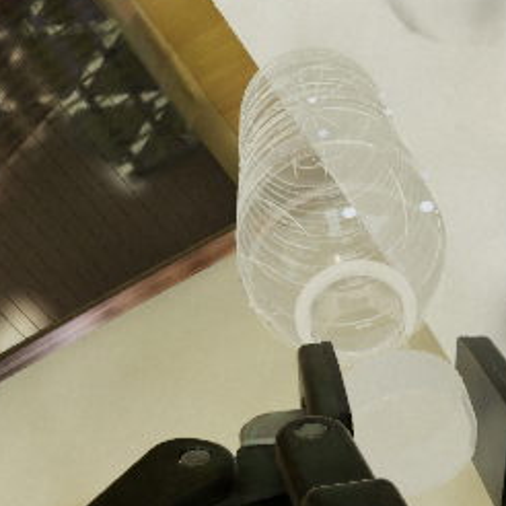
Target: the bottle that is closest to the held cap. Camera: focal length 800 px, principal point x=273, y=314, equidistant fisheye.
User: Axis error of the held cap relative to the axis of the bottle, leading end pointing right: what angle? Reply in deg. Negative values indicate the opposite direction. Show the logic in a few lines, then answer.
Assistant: Leading end at x=398, y=405
10 mm back along its center line: x=406, y=436
If it were straight, that would be at x=405, y=437
The difference has a component of 0.2 px right
At about 4.99 px/mm, that's 0.2 / 4.99 = 0.0 mm
Its rear end leans asin(0.0 / 10) = 0° that way
=> 0

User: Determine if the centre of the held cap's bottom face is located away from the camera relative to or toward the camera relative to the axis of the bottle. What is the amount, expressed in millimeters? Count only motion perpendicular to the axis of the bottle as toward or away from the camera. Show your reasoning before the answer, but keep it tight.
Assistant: Leading end at x=398, y=405, bottle at x=362, y=343
Gap along the axis ≈ 32.5 mm
Pushed straight on, it lands at x=377, y=321
Its miss has a component of 17.8 px toward the camera
Scale that way ≈ 3.36 px/mm
Offset = 17.8 / 3.36 = 5.3 mm
=> 5.3 mm toward
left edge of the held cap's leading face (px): x=330, y=421
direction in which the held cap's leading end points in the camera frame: [-0.03, -0.53, 0.85]
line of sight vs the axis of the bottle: 35°
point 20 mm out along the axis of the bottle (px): x=372, y=393
